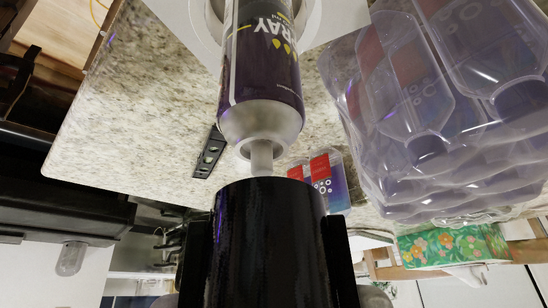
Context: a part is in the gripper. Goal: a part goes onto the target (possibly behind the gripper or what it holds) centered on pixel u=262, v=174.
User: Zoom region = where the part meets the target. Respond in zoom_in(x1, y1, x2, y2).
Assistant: zoom_in(190, 108, 390, 308)
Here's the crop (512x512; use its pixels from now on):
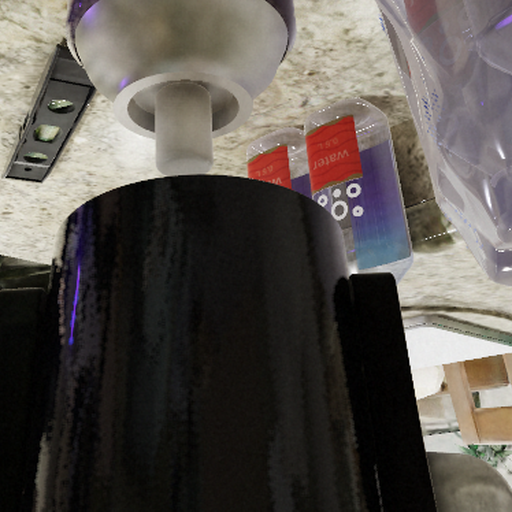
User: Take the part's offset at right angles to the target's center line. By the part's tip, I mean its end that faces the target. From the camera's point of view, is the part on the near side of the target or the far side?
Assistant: The near side.
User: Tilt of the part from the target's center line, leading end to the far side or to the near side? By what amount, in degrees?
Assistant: 10° to the far side
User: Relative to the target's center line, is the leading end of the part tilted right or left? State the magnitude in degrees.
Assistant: 1° right
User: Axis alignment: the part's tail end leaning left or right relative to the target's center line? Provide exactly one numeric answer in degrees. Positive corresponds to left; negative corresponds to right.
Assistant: +1
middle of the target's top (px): [184, 169]
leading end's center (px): [199, 254]
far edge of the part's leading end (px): [199, 313]
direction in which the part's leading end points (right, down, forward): [-0.02, -0.78, 0.63]
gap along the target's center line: 20.2 mm
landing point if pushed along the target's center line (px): [196, 154]
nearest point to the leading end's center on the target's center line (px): [186, 265]
